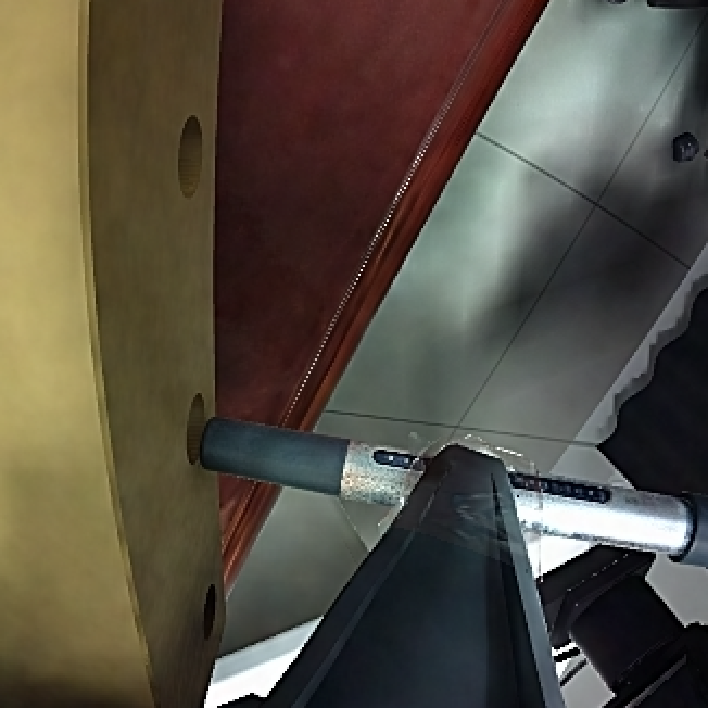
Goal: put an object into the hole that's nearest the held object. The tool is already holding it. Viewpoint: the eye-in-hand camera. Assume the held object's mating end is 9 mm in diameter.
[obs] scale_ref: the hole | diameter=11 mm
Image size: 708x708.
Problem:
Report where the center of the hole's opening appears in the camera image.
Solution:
[195, 429]
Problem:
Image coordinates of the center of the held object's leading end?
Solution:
[206, 442]
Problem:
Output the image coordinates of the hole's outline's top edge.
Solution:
[199, 393]
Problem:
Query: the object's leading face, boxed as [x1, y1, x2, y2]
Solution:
[197, 415, 215, 469]
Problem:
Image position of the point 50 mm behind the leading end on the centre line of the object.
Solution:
[521, 500]
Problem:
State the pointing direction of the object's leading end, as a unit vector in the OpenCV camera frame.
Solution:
[-0.98, -0.18, 0.04]
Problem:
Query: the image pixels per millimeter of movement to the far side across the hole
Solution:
1.6
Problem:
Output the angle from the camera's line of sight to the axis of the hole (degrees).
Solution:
76°
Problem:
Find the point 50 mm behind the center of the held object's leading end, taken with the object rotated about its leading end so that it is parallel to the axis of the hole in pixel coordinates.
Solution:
[521, 472]
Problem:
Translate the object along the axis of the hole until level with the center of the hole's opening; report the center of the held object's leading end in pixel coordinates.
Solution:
[200, 441]
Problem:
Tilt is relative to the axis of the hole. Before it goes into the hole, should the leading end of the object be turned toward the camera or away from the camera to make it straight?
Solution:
toward
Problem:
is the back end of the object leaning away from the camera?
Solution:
no
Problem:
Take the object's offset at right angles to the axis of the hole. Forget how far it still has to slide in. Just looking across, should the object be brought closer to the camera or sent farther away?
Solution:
closer
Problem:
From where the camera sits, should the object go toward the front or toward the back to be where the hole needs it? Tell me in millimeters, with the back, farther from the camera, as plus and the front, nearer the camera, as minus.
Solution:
-3.5 mm
